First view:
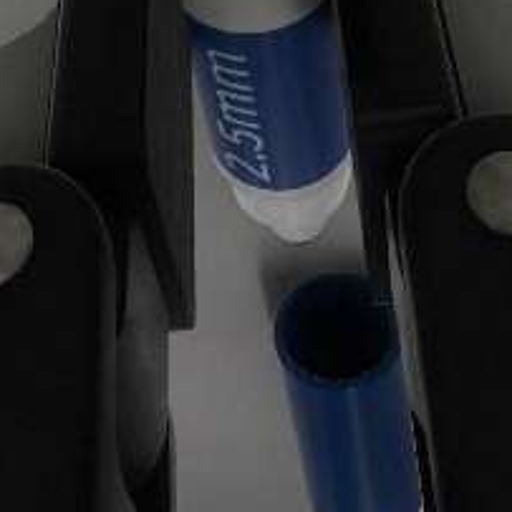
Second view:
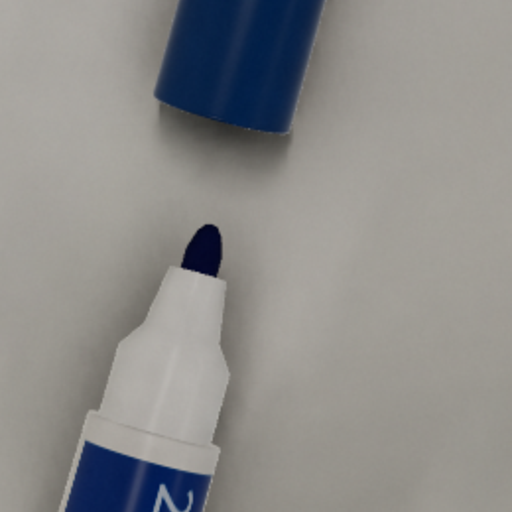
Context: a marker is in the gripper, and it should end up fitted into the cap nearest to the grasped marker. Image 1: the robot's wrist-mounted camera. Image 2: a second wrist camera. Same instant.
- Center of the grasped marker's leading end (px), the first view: (301, 236)
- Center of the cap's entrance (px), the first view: (337, 327)
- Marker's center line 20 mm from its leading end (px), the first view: (287, 153)
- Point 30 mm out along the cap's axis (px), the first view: (307, 156)
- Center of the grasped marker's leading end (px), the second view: (212, 223)
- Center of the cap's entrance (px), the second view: (220, 115)
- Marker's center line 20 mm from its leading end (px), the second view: (164, 393)
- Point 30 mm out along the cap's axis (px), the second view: (152, 366)
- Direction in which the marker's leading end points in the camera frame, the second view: [0.27, -0.94, 0.20]
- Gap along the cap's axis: 12.9 mm
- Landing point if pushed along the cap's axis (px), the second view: (241, 117)
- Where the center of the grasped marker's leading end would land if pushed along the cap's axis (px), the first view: (314, 304)

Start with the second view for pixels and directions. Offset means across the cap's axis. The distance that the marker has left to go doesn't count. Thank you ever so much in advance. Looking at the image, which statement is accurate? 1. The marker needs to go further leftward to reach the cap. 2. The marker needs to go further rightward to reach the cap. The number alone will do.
1

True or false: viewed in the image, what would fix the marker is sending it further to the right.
False

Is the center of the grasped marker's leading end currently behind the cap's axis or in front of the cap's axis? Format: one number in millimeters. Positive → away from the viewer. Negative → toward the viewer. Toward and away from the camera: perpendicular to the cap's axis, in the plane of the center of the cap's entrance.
3.7

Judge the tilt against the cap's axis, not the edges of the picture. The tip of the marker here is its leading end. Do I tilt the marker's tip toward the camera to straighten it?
Yes.
